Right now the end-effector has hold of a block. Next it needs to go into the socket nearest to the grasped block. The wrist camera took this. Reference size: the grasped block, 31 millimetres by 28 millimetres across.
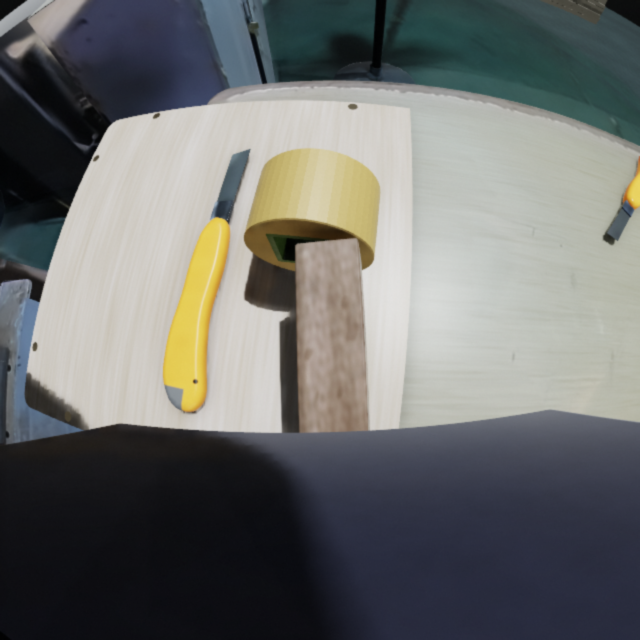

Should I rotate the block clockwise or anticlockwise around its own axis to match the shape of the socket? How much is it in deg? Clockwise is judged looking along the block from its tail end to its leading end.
6° clockwise

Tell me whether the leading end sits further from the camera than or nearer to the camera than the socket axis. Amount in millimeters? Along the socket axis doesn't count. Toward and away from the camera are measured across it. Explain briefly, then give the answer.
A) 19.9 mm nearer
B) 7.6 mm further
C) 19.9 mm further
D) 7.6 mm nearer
Leading end at (329, 250), socket at (308, 252)
Gap along the axis ≈ 5.7 mm
Pushed straight in, it lands at (331, 241)
Its miss has a component of 14.5 px nearer to the camera
Scale that way ≈ 0.73 px/mm
Offset = 14.5 / 0.73 = 19.9 mm
=> A

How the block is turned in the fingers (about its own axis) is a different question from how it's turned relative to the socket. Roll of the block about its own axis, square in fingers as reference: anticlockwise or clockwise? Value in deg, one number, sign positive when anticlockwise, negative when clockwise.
+7

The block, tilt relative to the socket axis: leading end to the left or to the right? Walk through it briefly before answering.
Leading end at (329, 250)
50 mm back along its center line: (333, 346)
If it were straight, that would be at (315, 345)
The difference has a component of 18.5 px to the right
At about 2.05 px/mm, that's 18.5 / 2.05 = 9.0 mm
Its tail end leans asin(9.0 / 50) = 10° that way, so its leading end points to the left
=> Left

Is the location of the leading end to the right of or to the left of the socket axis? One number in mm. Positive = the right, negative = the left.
+11.8
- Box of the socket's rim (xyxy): [272, 236, 339, 266]
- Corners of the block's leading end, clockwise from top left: (294, 243), (357, 237), (361, 258), (306, 262)
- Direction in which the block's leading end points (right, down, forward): [-0.03, -0.98, 0.19]
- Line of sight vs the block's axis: 67°
